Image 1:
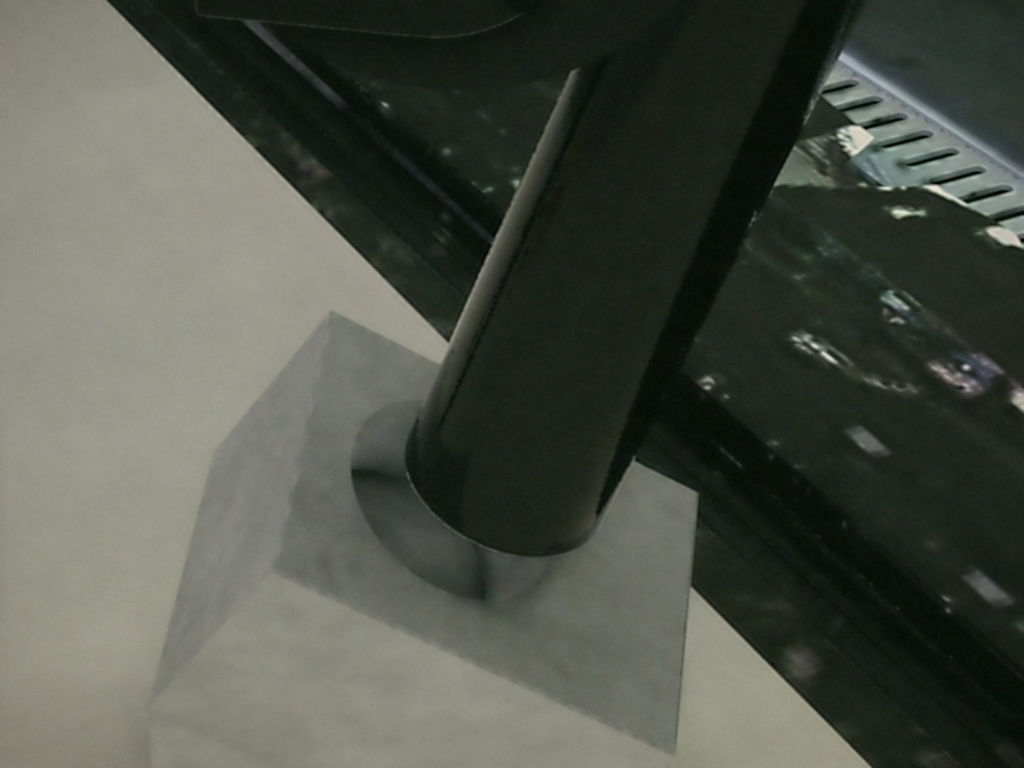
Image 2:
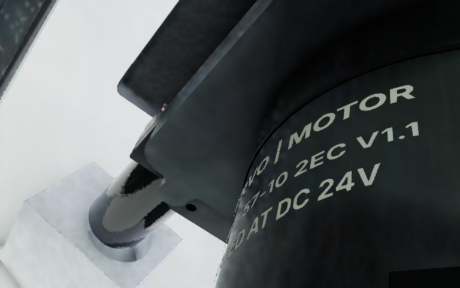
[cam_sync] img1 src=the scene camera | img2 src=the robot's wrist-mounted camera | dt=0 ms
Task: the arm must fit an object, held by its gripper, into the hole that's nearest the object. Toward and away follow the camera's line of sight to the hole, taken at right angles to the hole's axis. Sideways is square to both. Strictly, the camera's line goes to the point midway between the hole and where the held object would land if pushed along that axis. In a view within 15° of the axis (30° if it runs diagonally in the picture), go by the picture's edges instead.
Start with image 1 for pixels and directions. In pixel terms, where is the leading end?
(500, 488)
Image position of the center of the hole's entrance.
(453, 497)
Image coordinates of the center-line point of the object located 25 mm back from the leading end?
(553, 378)
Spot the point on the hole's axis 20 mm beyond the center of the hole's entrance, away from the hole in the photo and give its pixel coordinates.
(514, 434)
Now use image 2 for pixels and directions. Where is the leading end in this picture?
(117, 220)
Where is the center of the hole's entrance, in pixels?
(120, 233)
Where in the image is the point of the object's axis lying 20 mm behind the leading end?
(131, 207)
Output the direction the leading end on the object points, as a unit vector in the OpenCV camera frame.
[-0.56, 0.48, 0.68]
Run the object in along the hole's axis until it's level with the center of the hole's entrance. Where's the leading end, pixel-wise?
(113, 227)
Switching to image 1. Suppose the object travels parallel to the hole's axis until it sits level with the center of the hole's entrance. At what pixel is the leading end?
(481, 508)
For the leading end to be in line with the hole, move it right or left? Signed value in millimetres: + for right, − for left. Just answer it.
-4.6
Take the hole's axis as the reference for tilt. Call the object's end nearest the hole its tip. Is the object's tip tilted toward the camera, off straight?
Yes.
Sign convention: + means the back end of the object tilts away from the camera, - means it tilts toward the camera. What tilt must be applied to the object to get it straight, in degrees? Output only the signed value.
-4.4
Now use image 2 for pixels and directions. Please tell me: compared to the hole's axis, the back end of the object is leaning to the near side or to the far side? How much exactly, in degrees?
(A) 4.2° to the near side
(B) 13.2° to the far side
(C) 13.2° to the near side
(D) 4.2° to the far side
C
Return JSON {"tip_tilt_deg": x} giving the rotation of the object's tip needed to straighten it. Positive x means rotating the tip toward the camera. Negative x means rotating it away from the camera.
{"tip_tilt_deg": 13.2}
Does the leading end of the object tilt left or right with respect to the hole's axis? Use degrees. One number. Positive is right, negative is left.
-8.7
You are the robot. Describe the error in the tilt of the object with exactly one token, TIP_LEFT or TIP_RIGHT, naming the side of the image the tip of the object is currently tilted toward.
TIP_LEFT
